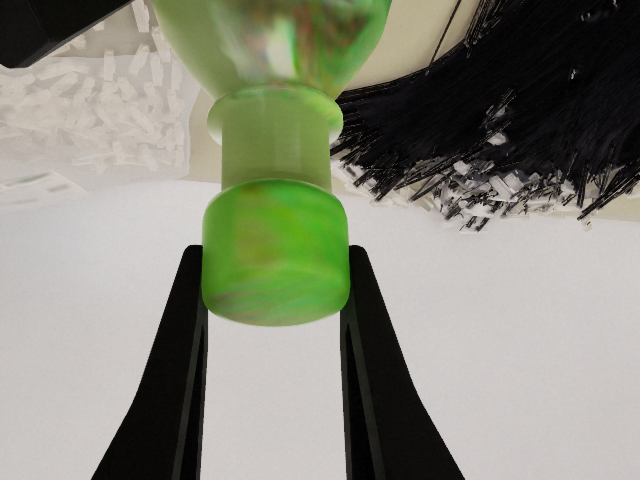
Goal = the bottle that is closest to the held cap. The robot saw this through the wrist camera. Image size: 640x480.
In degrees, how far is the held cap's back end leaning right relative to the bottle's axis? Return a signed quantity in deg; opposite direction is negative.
0.0

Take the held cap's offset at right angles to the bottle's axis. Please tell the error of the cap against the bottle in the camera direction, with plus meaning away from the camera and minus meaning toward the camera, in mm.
-4 mm

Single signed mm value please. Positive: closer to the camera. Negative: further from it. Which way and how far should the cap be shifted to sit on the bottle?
-4

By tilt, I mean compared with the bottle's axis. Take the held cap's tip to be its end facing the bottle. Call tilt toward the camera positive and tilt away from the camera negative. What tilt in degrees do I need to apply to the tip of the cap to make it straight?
+9.8°

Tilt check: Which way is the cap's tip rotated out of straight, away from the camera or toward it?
The tip is rotated 9.8° away from the camera.

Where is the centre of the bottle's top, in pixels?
(276, 194)

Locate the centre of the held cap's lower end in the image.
(275, 219)

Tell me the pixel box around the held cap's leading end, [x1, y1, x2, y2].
[203, 177, 346, 253]

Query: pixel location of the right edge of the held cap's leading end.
(346, 218)

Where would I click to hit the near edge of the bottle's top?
(276, 169)

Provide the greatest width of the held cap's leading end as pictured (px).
144 px

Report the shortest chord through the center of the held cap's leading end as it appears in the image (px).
75 px

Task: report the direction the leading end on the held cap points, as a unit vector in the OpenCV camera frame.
[-0.04, -0.87, 0.49]

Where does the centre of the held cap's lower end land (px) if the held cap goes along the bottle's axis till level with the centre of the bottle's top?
(275, 187)
